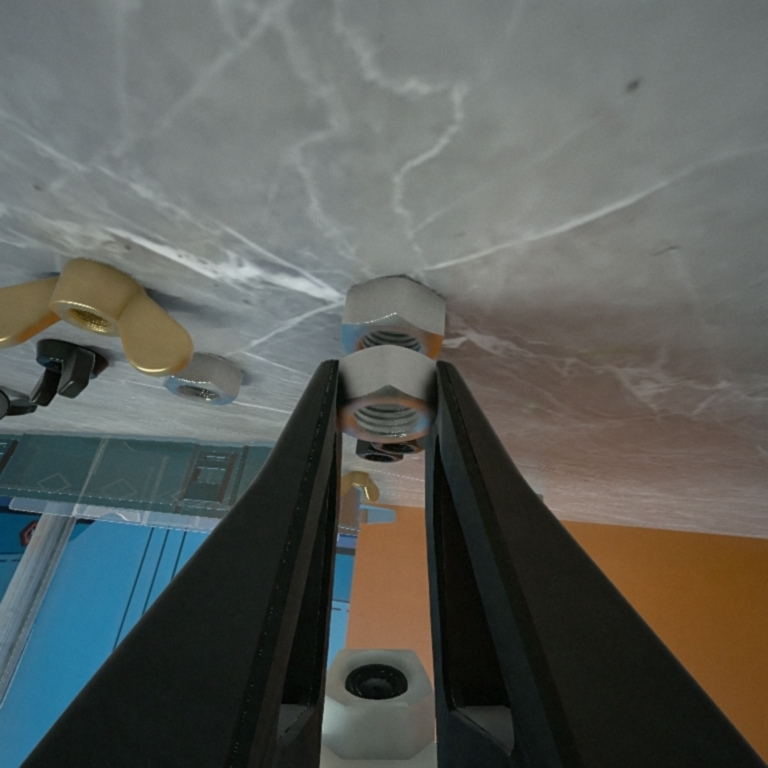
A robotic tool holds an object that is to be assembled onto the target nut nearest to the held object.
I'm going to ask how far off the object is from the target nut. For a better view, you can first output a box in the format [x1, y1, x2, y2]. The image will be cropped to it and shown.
[270, 240, 480, 450]
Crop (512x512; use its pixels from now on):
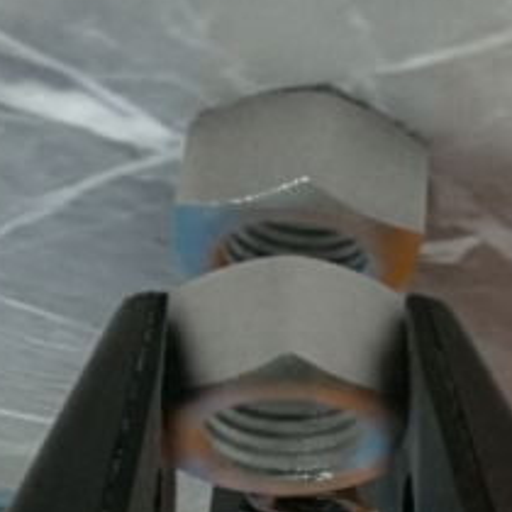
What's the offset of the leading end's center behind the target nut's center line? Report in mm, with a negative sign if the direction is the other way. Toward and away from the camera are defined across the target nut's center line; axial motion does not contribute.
0
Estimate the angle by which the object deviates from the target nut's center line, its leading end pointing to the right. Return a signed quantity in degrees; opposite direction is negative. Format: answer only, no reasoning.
-5
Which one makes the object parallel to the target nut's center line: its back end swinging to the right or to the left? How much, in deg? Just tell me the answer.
left, 5°
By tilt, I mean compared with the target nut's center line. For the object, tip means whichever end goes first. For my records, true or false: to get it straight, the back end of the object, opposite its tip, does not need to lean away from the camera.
False
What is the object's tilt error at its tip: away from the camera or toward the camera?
The tip is off by 9° away from the camera.
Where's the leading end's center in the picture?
[284, 330]
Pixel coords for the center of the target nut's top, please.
[293, 267]
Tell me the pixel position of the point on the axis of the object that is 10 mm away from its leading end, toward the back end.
[284, 423]
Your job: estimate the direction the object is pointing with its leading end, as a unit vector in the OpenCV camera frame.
[0.01, -0.84, 0.54]
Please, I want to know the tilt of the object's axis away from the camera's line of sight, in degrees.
56°
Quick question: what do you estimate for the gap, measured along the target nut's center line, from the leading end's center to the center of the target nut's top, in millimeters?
7 mm
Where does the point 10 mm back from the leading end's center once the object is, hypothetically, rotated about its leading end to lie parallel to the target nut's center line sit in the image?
[274, 429]
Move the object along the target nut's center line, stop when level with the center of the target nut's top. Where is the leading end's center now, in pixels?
[291, 267]
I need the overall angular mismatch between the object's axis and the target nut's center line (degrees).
10°
